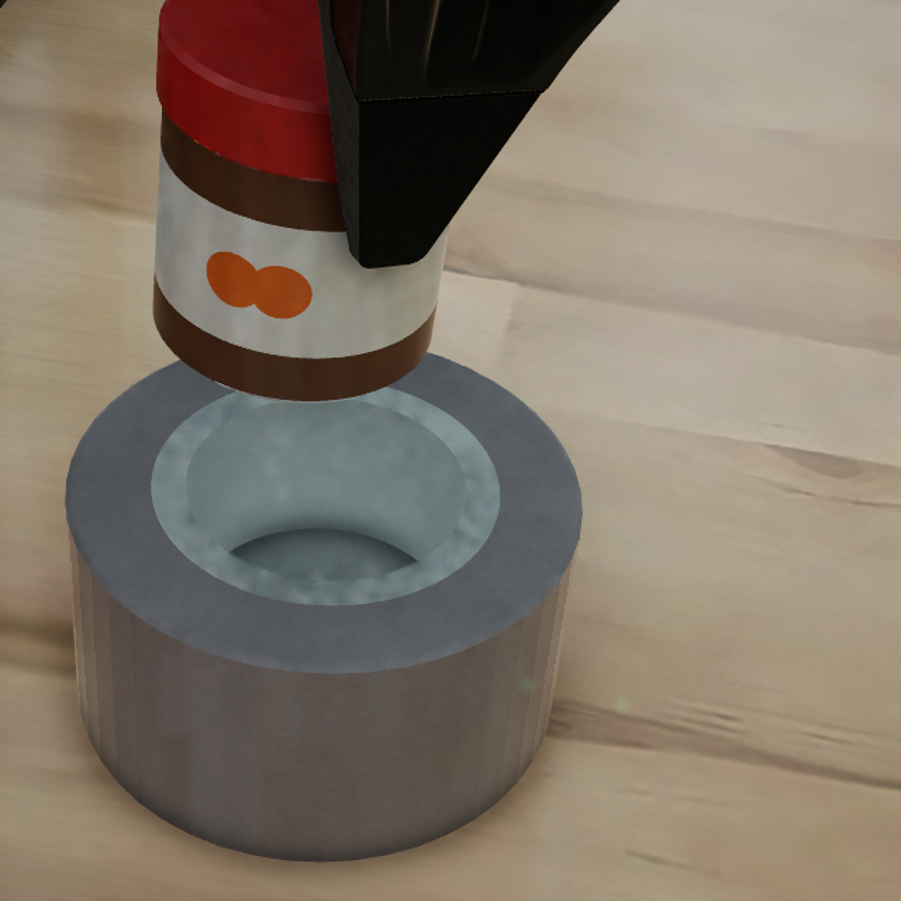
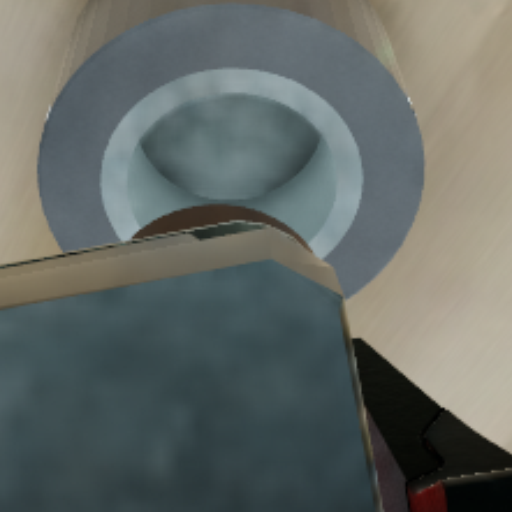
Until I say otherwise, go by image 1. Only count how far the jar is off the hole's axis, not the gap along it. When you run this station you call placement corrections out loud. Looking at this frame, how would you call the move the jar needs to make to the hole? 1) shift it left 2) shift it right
2

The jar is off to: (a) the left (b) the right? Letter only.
a

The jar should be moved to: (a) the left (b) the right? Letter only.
b

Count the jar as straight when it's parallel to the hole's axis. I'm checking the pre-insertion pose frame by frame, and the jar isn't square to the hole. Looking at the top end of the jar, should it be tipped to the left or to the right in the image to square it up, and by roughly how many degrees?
To the left, about 3.3°

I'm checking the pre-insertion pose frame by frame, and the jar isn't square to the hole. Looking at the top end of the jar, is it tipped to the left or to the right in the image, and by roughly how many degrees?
To the right, about 3.3°

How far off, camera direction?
2 mm too far from the camera.

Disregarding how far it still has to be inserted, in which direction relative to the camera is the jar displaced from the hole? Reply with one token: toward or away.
away

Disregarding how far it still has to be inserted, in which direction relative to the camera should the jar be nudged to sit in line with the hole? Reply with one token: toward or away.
toward
